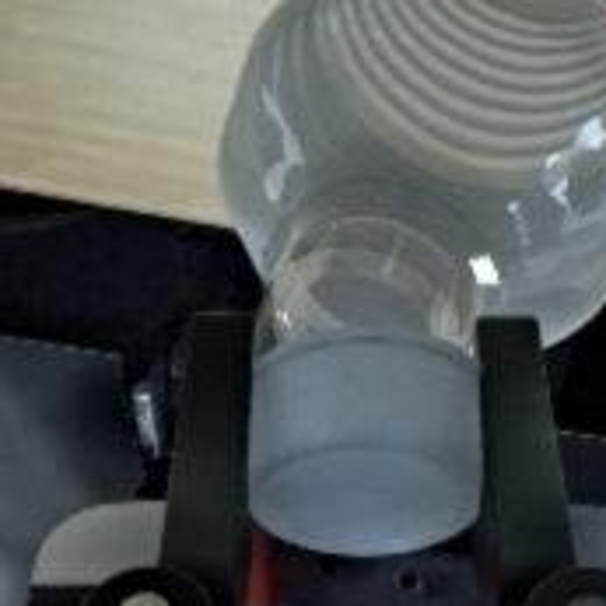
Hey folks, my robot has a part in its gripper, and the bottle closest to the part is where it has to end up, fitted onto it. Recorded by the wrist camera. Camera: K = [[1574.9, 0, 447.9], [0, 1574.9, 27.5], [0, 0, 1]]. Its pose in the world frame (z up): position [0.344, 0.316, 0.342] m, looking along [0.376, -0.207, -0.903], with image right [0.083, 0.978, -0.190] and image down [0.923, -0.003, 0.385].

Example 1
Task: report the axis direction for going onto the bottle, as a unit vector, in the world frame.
[0.00, 0.00, -1.00]
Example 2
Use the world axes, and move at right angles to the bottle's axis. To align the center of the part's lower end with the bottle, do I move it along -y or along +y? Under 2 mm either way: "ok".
-y
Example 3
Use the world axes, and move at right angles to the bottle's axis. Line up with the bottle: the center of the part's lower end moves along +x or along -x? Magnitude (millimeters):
-x, 1 mm
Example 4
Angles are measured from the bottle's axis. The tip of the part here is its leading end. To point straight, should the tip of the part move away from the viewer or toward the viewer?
away
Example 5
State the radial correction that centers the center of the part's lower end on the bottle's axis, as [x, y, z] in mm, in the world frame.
[-0.6, -3.6, 0.0]
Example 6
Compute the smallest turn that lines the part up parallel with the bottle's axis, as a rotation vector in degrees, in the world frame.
[10, -22, 0]
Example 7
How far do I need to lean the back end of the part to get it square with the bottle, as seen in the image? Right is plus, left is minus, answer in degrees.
-18°
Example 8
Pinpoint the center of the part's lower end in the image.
(367, 400)
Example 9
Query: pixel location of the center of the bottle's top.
(358, 342)
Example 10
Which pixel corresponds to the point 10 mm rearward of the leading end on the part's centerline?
(366, 481)
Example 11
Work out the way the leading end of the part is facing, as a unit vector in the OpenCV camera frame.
[-0.03, -0.70, 0.72]
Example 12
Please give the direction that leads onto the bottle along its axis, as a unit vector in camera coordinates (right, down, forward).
[0.19, -0.38, 0.90]
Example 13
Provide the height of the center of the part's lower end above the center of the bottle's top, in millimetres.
10 mm
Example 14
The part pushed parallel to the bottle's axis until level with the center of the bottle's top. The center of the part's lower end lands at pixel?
(388, 347)
